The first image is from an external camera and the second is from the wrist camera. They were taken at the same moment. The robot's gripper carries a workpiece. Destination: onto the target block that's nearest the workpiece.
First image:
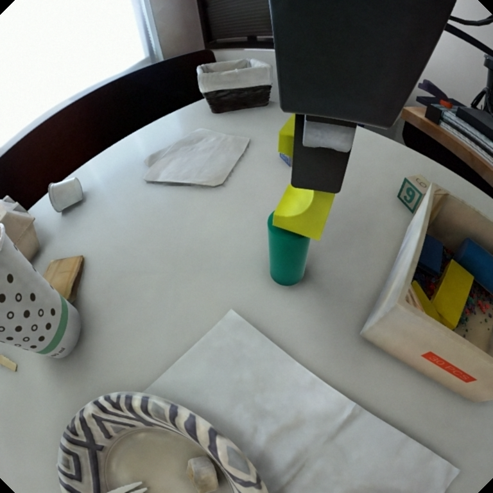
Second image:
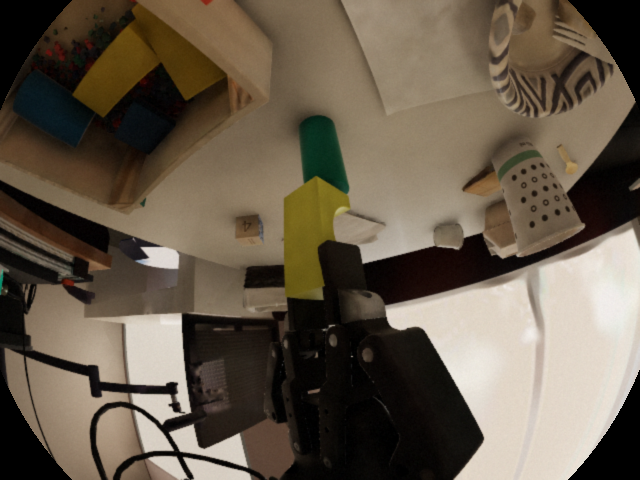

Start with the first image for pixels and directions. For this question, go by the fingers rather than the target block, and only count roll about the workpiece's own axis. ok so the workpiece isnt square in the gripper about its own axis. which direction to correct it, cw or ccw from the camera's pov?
ccw

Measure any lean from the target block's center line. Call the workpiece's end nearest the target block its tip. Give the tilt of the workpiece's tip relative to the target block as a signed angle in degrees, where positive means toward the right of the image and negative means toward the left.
-4.3°

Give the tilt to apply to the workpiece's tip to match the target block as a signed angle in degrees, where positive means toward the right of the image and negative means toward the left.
+4.3°

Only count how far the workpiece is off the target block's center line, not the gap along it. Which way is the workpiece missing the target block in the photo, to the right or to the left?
It's missing it to the right.

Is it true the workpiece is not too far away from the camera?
No
